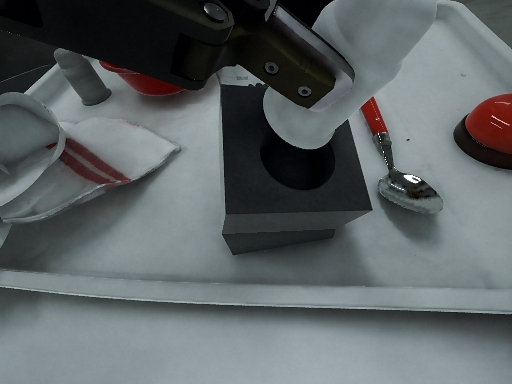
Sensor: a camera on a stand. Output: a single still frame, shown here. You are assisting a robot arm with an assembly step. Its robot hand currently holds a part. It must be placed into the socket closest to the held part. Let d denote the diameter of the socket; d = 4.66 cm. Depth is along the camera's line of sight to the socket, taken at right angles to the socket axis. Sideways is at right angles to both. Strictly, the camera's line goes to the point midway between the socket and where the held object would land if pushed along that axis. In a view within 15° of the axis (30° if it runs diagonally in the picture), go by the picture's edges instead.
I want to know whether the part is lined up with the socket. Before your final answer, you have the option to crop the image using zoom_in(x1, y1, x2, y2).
zoom_in(180, 0, 450, 270)
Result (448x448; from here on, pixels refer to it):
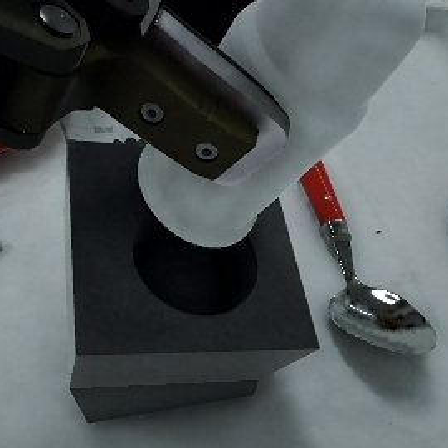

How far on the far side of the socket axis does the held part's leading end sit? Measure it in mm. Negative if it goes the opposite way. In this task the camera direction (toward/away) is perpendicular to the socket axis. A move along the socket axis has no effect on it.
16.2

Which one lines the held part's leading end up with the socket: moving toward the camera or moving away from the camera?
toward

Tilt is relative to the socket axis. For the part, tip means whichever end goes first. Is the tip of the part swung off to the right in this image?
No.

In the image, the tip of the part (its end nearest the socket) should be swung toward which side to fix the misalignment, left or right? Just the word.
right
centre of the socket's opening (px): (196,255)
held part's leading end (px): (199,187)
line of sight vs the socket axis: 37°
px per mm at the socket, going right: 2.8
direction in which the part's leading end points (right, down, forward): [-0.35, 0.31, 0.88]
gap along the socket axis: 12.4 mm
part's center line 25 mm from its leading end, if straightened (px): (228,130)
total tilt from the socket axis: 11°
